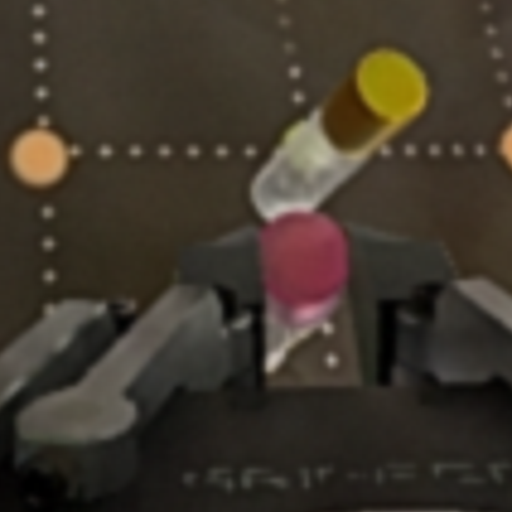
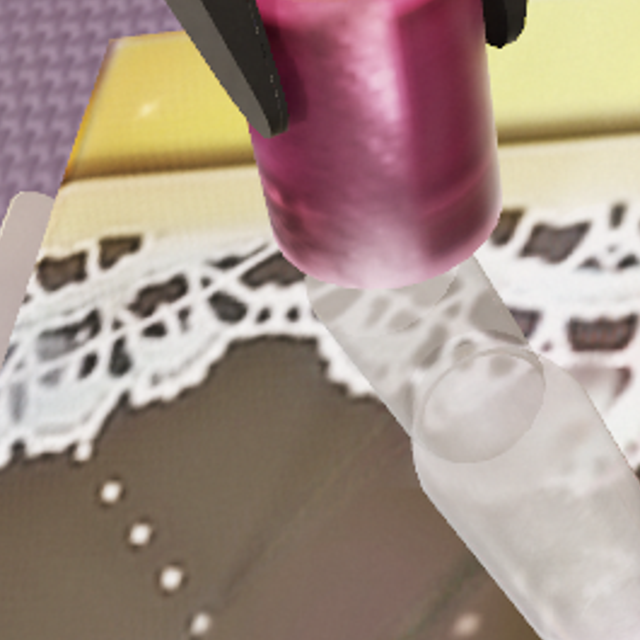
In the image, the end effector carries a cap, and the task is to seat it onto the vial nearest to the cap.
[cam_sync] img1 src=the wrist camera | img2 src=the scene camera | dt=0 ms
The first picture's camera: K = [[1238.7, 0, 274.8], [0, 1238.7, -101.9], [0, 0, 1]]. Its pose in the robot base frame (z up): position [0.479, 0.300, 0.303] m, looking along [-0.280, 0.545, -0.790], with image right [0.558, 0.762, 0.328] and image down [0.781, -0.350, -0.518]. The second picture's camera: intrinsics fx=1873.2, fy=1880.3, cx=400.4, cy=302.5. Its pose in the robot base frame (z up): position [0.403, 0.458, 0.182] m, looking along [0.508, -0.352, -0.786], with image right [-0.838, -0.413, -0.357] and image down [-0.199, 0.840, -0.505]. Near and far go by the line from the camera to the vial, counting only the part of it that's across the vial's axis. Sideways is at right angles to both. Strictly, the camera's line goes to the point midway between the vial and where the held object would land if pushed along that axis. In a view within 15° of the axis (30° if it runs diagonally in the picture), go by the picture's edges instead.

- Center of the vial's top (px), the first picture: (298, 299)
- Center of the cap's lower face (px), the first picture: (297, 284)
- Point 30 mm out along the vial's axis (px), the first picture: (357, 254)
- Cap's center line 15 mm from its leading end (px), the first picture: (300, 266)
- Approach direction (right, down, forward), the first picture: [-0.33, 0.52, 0.79]
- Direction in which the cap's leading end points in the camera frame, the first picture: [-0.03, 0.49, 0.87]
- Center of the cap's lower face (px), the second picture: (385, 205)
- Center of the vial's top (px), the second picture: (382, 263)
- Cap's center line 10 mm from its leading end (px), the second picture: (367, 97)
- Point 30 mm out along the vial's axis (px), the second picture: (206, 11)
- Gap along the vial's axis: 6.3 mm
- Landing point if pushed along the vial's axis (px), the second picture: (416, 252)
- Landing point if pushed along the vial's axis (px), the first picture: (286, 293)

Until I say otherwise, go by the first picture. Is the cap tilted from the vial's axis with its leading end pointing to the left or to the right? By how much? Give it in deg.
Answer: 18 degrees right

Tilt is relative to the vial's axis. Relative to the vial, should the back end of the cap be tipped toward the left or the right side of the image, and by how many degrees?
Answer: Toward the right side, 18 degrees

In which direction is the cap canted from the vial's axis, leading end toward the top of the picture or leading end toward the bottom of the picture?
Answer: Up

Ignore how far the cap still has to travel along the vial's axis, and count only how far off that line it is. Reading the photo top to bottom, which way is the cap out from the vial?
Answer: Toward the top

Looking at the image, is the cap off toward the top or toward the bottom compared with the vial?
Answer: It's off toward the top of the image.
